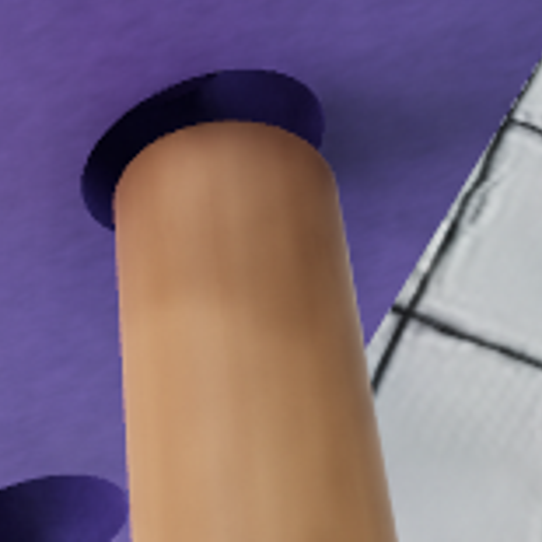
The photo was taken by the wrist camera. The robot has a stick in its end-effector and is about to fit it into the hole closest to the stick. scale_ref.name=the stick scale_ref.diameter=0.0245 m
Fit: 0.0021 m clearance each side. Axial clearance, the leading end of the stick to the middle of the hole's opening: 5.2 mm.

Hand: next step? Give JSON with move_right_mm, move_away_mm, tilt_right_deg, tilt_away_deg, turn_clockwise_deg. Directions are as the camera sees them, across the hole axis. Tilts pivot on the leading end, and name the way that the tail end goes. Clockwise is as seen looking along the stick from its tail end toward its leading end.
{"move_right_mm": -0.6, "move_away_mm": 0.1, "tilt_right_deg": 13, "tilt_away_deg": 7, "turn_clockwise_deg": 0}
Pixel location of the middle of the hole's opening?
[204, 157]
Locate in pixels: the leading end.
[224, 191]
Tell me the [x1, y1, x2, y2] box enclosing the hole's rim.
[81, 69, 324, 239]
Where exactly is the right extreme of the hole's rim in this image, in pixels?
[322, 107]
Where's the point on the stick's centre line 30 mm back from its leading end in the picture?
[251, 428]
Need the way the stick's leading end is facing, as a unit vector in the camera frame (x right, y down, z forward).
[-0.01, -0.64, 0.77]
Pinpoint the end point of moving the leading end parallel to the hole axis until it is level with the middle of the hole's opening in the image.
[209, 155]
